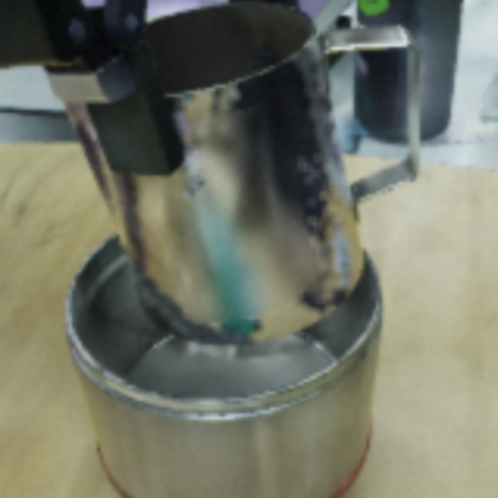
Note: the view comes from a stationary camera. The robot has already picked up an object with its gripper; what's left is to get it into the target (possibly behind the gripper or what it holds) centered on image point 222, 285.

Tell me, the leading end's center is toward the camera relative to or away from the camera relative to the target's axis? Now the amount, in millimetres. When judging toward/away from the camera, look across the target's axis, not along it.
toward, 1 mm
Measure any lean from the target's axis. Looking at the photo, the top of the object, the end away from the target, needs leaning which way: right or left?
right
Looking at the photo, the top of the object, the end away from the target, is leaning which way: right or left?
left
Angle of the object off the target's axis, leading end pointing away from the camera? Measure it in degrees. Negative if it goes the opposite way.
-1
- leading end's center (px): [249, 268]
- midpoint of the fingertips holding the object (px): [222, 125]
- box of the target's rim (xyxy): [70, 201, 375, 397]
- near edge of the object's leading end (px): [255, 344]
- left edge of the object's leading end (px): [138, 289]
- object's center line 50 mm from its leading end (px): [220, 145]
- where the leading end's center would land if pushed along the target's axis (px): [250, 285]
